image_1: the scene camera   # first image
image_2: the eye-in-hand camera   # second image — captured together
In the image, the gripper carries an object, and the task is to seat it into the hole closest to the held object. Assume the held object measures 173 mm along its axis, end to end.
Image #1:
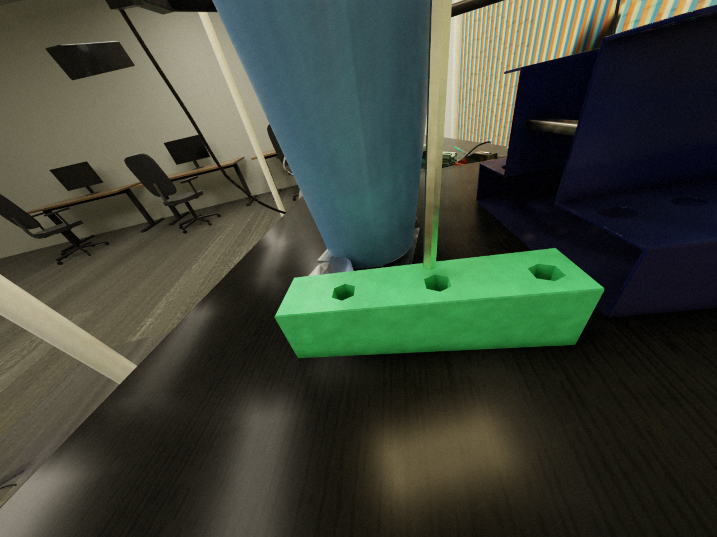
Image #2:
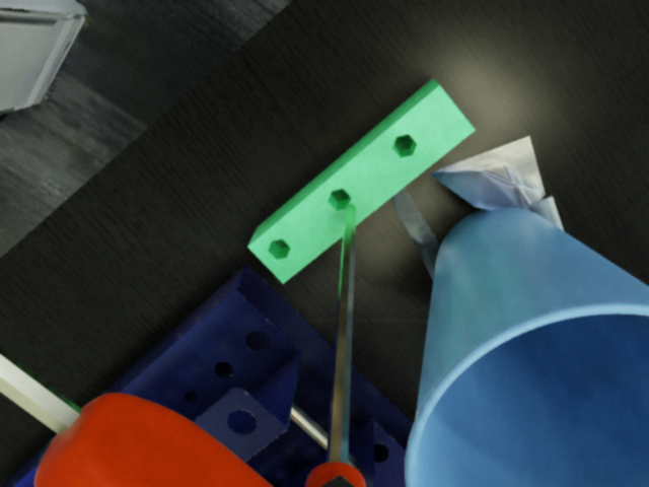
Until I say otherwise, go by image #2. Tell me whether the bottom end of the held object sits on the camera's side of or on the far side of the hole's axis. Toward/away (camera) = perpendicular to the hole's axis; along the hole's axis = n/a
Far side
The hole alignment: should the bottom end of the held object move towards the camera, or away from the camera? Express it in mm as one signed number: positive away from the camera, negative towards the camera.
-2
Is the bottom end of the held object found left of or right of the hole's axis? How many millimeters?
Right, 5 mm
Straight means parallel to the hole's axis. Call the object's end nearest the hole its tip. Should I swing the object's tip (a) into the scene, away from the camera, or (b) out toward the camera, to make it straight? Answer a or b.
a
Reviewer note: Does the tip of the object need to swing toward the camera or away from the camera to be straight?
The tip needs to swing 4.7° away from the camera.
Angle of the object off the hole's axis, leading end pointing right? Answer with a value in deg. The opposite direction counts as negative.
1.2
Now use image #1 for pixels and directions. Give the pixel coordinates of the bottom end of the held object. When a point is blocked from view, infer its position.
(429, 267)
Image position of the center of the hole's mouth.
(437, 282)
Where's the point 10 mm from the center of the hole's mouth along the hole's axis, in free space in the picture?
(437, 257)
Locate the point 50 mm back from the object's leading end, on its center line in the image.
(439, 85)
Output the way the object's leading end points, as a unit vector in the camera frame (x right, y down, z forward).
[0.12, 0.84, 0.54]
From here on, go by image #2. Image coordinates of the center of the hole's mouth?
(339, 199)
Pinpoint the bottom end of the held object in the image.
(350, 207)
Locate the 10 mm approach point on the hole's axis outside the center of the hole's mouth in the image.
(338, 207)
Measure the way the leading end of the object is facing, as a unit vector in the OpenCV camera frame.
[0.09, -0.42, 0.90]
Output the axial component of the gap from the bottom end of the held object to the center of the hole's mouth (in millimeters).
3 mm
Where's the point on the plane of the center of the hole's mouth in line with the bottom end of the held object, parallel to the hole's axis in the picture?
(350, 205)
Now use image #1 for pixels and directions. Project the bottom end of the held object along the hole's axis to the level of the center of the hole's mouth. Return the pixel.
(429, 274)
